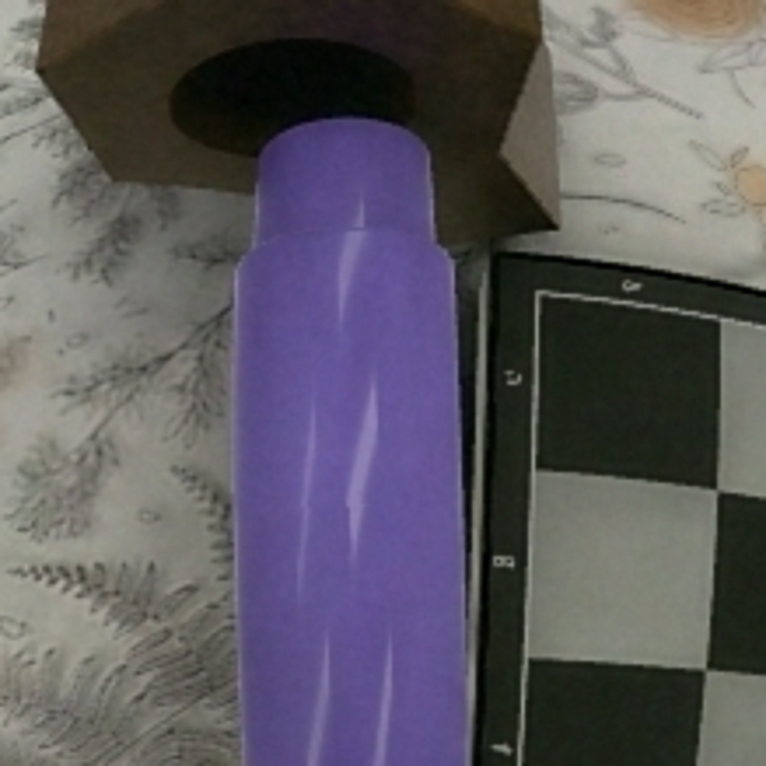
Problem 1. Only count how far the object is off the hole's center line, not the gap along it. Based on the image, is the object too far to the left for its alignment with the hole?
No

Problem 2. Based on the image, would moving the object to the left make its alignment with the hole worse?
No

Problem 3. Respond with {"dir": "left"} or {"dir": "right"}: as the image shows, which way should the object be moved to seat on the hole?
{"dir": "left"}

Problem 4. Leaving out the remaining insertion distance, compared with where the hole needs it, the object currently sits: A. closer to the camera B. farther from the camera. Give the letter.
B

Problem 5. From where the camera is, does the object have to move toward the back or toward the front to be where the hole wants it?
front
